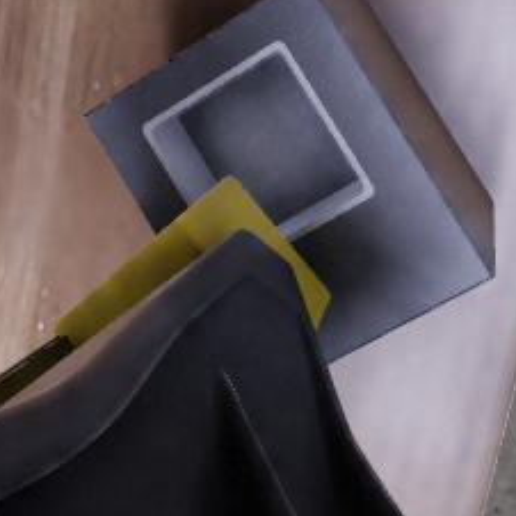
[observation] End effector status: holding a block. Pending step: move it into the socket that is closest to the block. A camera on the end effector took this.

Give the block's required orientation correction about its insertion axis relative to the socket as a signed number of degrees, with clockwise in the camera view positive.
9°
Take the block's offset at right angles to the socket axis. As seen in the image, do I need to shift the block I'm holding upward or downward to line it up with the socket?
upward
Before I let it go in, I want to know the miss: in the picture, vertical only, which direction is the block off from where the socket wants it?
Down
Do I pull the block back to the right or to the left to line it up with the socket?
right
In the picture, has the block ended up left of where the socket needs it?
Yes
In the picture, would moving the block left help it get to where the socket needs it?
No
